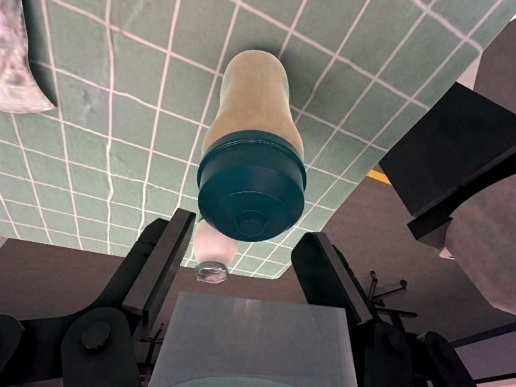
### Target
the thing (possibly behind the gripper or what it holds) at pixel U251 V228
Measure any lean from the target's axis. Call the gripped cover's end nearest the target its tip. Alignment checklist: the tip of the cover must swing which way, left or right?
left
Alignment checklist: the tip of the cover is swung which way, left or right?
right
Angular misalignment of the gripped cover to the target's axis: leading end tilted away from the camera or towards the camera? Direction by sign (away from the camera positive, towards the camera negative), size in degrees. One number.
-21
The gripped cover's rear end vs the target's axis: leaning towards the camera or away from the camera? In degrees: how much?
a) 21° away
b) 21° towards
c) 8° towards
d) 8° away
a
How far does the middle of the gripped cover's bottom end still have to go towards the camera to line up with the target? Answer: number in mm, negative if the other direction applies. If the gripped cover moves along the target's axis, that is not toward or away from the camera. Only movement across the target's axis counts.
3
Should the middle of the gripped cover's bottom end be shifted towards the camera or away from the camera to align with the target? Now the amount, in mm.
towards, 3 mm
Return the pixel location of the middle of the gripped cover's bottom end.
(260, 299)
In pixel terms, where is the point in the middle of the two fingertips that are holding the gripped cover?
(249, 232)
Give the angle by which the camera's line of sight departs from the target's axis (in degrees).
53°
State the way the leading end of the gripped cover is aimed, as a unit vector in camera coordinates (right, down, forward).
[0.09, -0.90, 0.42]
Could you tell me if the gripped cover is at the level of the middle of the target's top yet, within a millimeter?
no
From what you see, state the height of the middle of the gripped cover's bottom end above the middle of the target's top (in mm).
25 mm
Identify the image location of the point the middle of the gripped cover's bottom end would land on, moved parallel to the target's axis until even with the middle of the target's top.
(259, 233)
